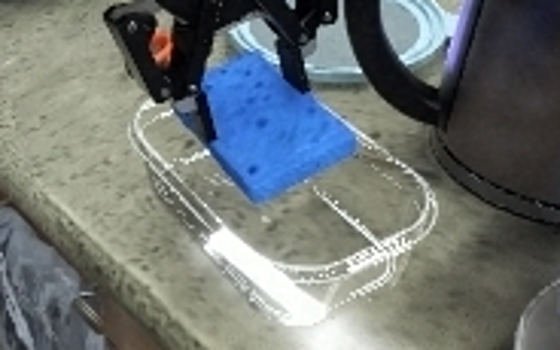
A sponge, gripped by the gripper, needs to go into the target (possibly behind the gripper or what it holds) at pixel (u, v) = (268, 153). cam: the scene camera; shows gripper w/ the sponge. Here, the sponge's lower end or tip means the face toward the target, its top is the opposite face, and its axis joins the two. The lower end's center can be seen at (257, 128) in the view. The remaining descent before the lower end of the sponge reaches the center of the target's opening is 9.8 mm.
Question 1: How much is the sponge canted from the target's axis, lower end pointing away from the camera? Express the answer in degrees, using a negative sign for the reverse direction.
6
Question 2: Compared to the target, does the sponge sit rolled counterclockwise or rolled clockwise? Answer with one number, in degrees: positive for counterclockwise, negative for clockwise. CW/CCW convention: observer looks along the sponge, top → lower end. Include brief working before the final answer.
Across its lower end, its midline runs from (207, 153) to (305, 103)
Matched to the target, that would run from (210, 156) to (302, 101)
So it's rolled about 5° clockwise
So: -5
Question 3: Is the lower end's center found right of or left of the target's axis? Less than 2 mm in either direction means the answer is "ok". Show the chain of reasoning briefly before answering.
Lower end at (257, 128), target at (268, 153)
Gap along the axis ≈ 9.8 mm
Pushed straight in, it lands at (256, 140)
Its miss has a component of 12.3 px left
Scale that way ≈ 1.62 px/mm
Offset = 12.3 / 1.62 = 7.6 mm
So: left
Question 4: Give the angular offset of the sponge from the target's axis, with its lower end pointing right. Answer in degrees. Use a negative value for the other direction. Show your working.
Lower end at (257, 128)
10 mm back along its center line: (254, 116)
If it were straight, that would be at (257, 115)
The difference has a component of 3.0 px left
At about 1.63 px/mm, that's 3.0 / 1.63 = 1.8 mm
Its top leans asin(1.8 / 10) = 10° that way, so its lower end points right
So: 10
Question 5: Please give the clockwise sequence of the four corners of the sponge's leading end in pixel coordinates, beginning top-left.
(169, 108), (259, 63), (362, 152), (255, 207)
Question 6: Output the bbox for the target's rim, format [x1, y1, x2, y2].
[138, 72, 424, 265]
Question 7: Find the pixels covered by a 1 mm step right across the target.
1.6
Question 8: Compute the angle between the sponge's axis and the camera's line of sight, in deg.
48
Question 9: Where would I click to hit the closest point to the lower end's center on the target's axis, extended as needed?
(269, 141)
